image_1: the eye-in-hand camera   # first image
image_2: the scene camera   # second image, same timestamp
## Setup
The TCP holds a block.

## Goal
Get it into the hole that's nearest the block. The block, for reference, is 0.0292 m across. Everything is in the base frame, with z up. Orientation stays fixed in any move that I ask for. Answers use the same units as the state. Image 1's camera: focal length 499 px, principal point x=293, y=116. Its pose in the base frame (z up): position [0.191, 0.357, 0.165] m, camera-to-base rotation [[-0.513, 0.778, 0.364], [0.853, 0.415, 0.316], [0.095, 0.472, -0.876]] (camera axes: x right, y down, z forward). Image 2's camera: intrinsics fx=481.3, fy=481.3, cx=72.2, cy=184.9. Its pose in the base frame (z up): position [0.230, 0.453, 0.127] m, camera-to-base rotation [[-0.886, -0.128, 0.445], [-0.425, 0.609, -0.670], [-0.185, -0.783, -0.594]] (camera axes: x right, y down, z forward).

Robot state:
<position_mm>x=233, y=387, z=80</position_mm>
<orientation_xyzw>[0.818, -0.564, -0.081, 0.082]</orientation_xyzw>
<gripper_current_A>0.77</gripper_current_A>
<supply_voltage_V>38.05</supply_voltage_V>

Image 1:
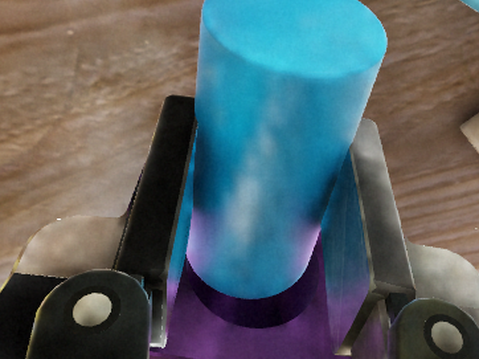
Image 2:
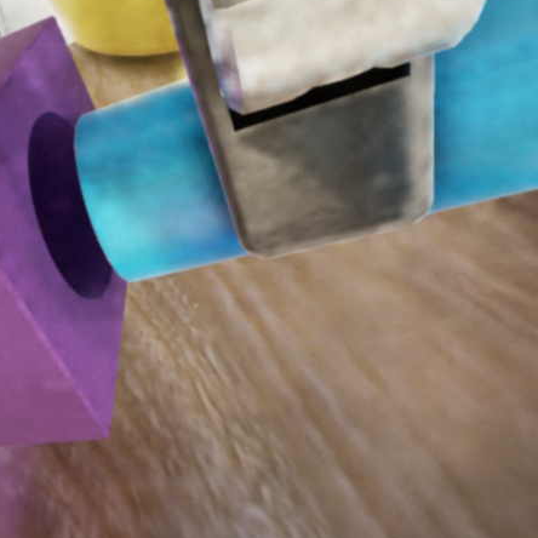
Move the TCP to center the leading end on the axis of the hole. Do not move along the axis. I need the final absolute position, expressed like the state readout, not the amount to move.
x=233, y=389, z=82
